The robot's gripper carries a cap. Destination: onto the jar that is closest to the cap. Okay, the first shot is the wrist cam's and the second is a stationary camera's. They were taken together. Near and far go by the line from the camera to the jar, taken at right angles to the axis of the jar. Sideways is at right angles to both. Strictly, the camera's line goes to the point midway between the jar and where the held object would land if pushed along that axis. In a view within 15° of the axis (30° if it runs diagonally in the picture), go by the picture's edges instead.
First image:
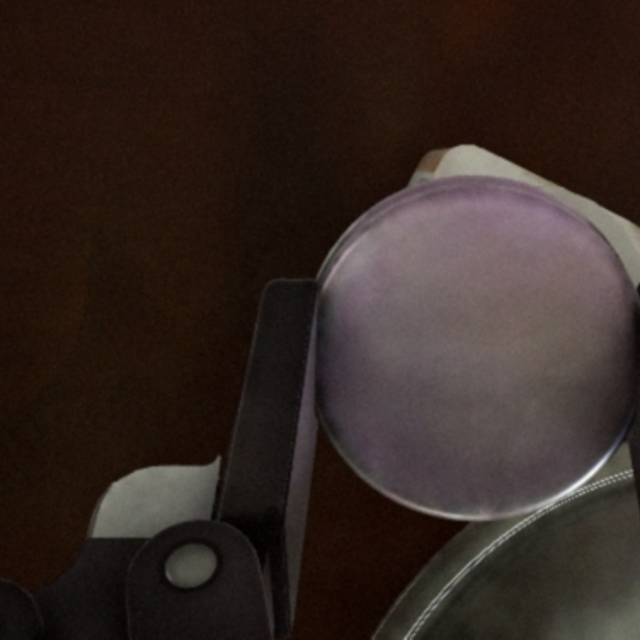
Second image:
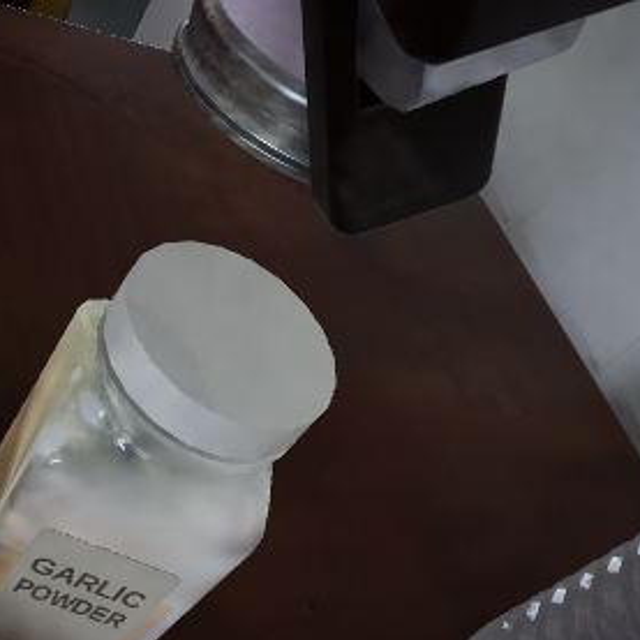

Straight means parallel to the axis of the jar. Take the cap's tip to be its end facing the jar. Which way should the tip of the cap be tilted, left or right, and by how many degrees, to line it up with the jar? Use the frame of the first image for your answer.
Left, 3 degrees
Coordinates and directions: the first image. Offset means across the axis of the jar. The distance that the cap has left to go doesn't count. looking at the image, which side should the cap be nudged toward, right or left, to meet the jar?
right
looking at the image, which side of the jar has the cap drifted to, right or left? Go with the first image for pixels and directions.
left
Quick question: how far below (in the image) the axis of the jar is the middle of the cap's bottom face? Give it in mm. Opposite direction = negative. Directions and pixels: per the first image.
1
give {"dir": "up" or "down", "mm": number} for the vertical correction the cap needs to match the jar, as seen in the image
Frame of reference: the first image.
{"dir": "up", "mm": 1}
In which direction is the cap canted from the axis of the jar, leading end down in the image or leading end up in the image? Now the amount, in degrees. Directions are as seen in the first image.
up, 5 deg
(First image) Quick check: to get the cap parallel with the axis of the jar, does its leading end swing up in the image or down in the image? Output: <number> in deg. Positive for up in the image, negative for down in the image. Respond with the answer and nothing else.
-5
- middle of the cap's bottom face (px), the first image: (473, 340)
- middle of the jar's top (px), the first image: (533, 302)
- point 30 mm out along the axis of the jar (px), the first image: (571, 327)
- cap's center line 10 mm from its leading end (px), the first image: (478, 359)
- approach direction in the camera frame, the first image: [-0.13, -0.05, 0.99]
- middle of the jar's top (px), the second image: (235, 329)
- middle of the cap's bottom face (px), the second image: (315, 104)
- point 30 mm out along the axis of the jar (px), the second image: (340, 195)
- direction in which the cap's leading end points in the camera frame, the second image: [-0.35, 0.64, 0.68]
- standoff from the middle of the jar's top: 34 mm
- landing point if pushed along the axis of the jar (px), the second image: (204, 263)
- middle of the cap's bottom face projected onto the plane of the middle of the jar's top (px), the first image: (448, 309)
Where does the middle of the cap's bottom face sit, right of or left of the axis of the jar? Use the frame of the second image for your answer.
left
